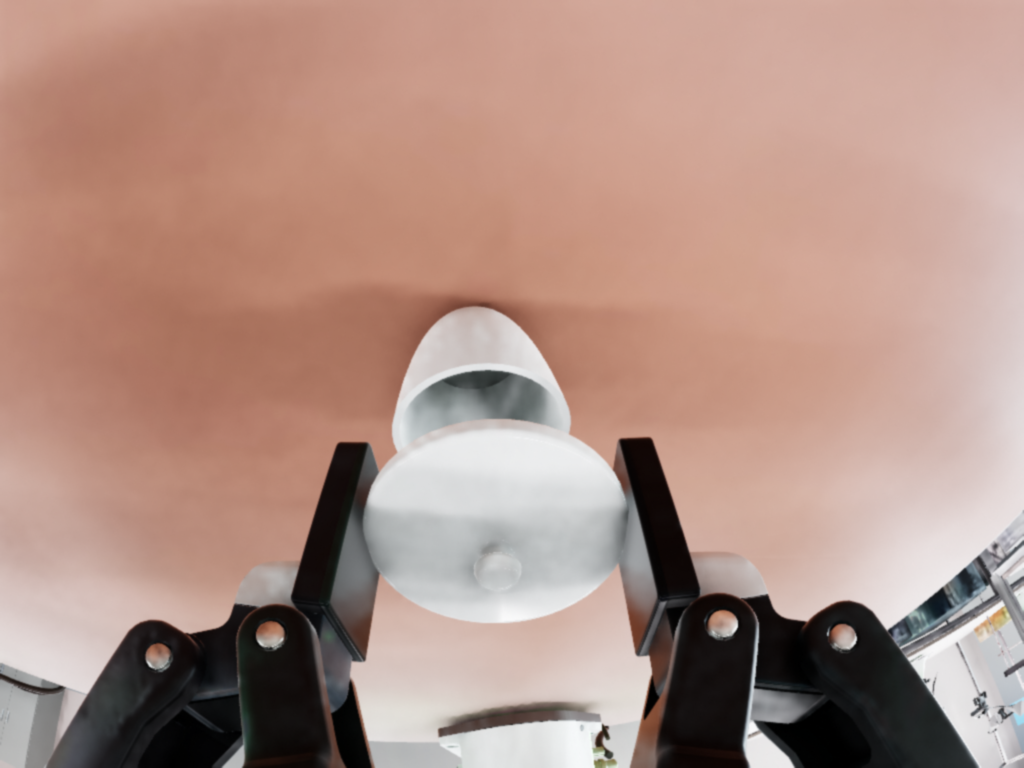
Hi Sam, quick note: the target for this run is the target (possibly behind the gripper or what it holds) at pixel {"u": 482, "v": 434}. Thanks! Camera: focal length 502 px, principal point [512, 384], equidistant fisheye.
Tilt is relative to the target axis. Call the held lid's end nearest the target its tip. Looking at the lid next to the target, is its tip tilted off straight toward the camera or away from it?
Its tip is tilted off away from the camera.

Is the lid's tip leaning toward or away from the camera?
It's leaning away from the camera.

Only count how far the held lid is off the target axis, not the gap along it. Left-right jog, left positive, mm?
1 mm

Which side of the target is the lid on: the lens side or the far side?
the lens side

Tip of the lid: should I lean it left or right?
Left.
